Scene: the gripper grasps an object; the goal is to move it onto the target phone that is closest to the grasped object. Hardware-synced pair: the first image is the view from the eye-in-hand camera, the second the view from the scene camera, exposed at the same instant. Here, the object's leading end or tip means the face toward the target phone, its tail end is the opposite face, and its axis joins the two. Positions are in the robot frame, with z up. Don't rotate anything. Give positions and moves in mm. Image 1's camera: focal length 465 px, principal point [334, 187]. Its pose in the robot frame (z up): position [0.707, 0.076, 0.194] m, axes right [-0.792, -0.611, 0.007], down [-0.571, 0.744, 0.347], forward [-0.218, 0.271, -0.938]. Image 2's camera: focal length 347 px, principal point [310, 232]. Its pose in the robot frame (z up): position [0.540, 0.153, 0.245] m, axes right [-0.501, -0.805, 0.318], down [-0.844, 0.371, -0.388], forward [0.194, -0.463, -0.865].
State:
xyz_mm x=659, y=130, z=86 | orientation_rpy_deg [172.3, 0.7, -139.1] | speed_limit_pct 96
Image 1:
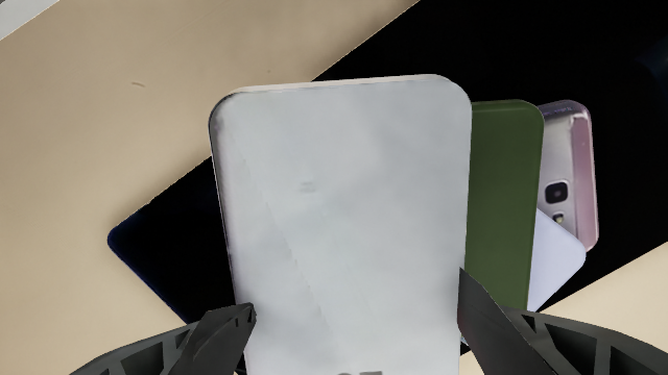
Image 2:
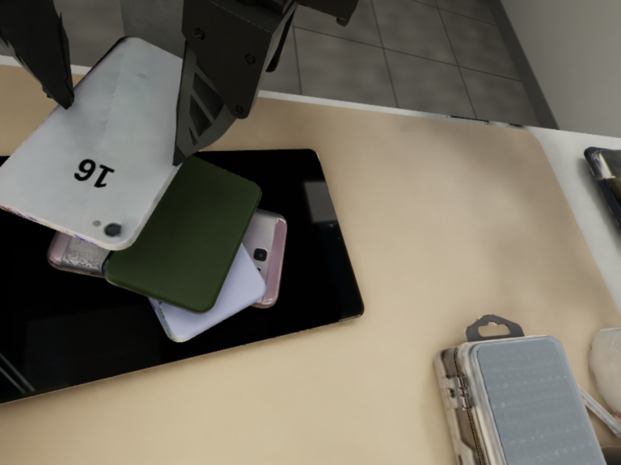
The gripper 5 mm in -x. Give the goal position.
x=654, y=130, z=86
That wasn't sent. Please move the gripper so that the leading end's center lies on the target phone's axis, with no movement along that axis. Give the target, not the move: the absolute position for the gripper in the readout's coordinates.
x=622, y=112, z=86
